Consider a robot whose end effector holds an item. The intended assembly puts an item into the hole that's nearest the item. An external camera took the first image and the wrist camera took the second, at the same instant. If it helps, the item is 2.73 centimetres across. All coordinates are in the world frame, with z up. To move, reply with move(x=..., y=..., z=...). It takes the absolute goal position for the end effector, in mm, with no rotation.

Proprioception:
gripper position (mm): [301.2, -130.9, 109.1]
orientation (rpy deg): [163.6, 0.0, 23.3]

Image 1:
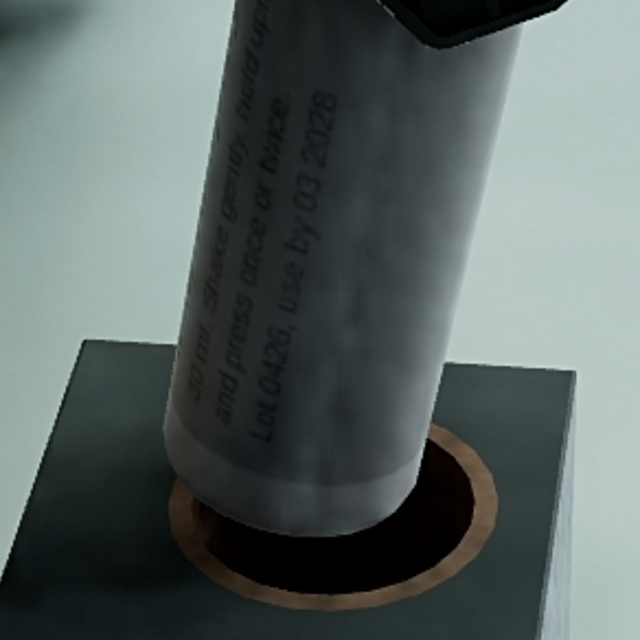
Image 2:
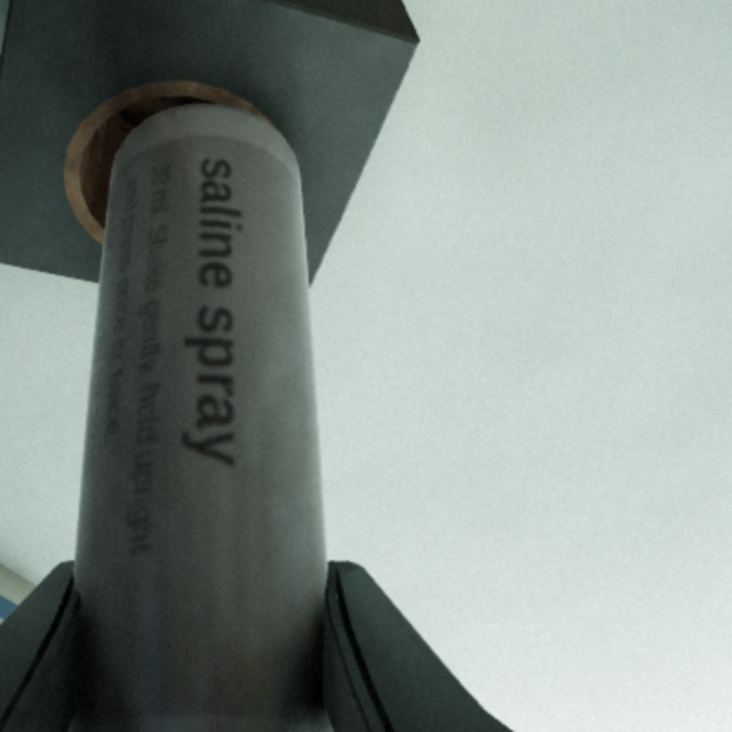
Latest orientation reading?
[163.6, 0.0, 23.3]

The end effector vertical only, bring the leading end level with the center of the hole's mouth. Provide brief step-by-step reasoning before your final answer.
Now at [301.2, -130.9, 109.1]
Move by [0.0, 0.0, -2.2]
x: 301.2 + 0.0 = 301.2
y: -130.9 + 0.0 = -130.9
z: 109.1 - 2.2 = 106.9
Final answer: move(x=301.2, y=-130.9, z=106.9)
